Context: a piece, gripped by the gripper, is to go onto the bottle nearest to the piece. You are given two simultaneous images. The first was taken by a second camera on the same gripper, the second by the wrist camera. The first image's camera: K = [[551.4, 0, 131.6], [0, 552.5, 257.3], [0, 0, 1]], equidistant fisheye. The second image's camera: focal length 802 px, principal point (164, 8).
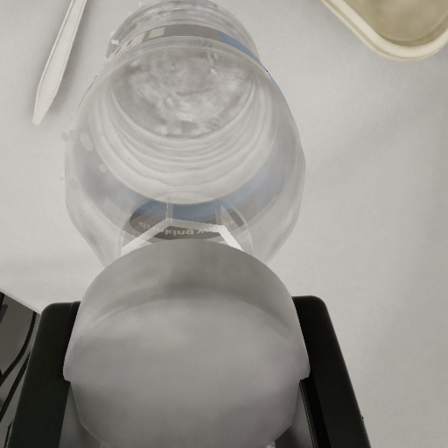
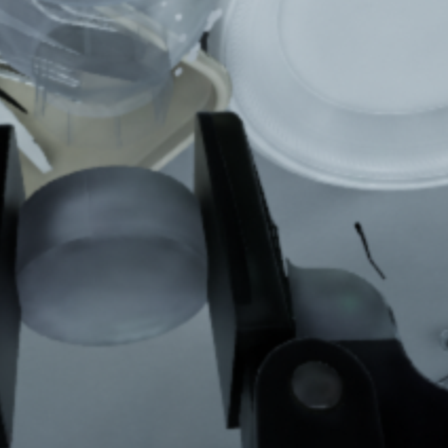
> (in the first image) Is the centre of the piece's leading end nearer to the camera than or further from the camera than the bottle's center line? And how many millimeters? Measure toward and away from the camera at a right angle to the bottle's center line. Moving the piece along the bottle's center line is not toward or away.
Nearer, 5.3 mm
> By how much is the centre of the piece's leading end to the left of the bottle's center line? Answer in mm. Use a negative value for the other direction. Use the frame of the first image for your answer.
-0.1
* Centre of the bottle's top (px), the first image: (185, 280)
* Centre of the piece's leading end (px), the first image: (186, 332)
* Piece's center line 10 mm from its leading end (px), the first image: (186, 384)
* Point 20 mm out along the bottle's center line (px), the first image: (185, 357)
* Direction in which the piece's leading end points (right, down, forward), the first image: [0.08, -0.51, 0.86]
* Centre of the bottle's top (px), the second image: (103, 104)
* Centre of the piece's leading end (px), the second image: (108, 225)
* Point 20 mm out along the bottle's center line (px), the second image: (109, 199)
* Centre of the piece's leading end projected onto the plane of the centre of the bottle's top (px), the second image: (102, 125)
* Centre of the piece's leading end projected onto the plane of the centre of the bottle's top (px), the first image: (186, 253)
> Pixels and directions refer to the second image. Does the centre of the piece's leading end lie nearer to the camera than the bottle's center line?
No
